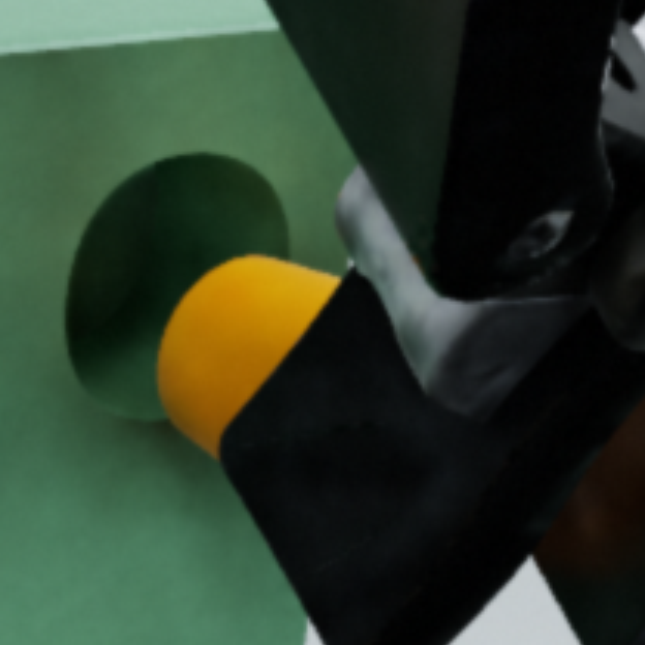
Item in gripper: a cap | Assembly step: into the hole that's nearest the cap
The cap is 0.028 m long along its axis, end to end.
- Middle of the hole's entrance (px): (178, 286)
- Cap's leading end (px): (232, 348)
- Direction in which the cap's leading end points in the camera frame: [-0.69, -0.32, 0.65]
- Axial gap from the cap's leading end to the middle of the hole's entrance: 2 mm
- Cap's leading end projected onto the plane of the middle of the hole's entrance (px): (214, 339)
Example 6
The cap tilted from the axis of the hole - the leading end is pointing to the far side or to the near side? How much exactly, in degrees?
1 degree to the near side
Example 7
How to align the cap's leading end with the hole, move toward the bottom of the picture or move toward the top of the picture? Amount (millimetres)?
2 mm up
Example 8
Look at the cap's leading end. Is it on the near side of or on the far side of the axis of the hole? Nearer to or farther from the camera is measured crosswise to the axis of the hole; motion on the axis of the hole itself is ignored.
Far side
